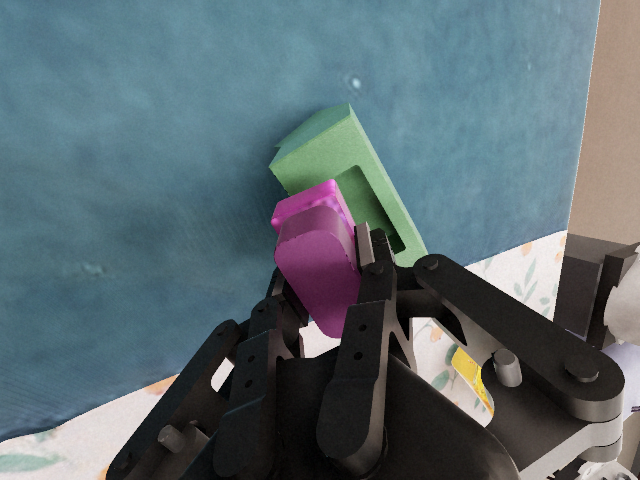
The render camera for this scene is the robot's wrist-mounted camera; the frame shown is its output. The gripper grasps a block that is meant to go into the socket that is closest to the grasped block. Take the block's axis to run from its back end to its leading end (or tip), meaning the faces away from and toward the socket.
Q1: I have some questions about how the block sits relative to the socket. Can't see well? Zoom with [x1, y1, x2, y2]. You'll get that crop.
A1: [200, 90, 440, 330]
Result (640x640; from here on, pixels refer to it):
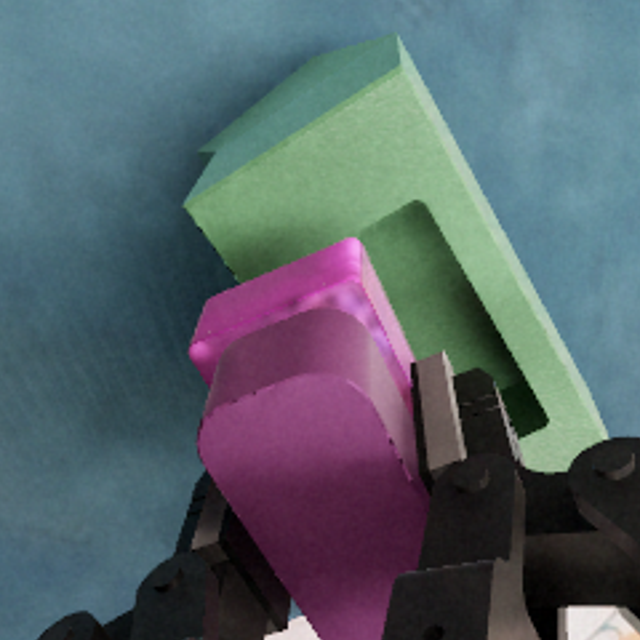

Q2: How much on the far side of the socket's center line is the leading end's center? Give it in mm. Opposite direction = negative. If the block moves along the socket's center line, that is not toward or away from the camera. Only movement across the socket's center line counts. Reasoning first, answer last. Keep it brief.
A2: Leading end at (347, 401), socket at (423, 353)
Gap along the axis ≈ 26.7 mm
Pushed straight in, it lands at (351, 340)
Its miss has a component of 14.6 px nearer to the camera
Scale that way ≈ 3.82 px/mm
Offset = 14.6 / 3.82 = 3.8 mm
So: -3.8

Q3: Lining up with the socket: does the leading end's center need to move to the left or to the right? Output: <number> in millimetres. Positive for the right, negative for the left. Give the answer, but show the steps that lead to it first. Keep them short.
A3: Leading end at (347, 401), socket at (423, 353)
Gap along the axis ≈ 26.7 mm
Pushed straight in, it lands at (351, 340)
Its miss has a component of 71.8 px to the left
Scale that way ≈ 4.34 px/mm
Offset = 71.8 / 4.34 = 16.5 mm
So: 16.5

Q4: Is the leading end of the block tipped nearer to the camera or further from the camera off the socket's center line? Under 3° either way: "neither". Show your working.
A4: If it were straight, the block would be seen about 32° from end-on
It's seen about 32° from end-on
Its back end leans 32 - 32 = 0°
So: neither

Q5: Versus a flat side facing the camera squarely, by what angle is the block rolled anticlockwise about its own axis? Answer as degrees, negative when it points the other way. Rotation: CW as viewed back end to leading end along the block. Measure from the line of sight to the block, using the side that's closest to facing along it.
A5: 25

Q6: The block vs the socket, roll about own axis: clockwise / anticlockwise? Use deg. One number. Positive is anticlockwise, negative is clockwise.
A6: -7

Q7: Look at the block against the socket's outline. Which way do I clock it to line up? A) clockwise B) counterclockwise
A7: B
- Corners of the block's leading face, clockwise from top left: (201, 301), (357, 233), (477, 489), (340, 534)
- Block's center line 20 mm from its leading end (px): (346, 460)
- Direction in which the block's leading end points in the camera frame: [0.04, -0.53, 0.85]
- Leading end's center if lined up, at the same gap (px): (430, 415)
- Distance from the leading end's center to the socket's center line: 17.0 mm
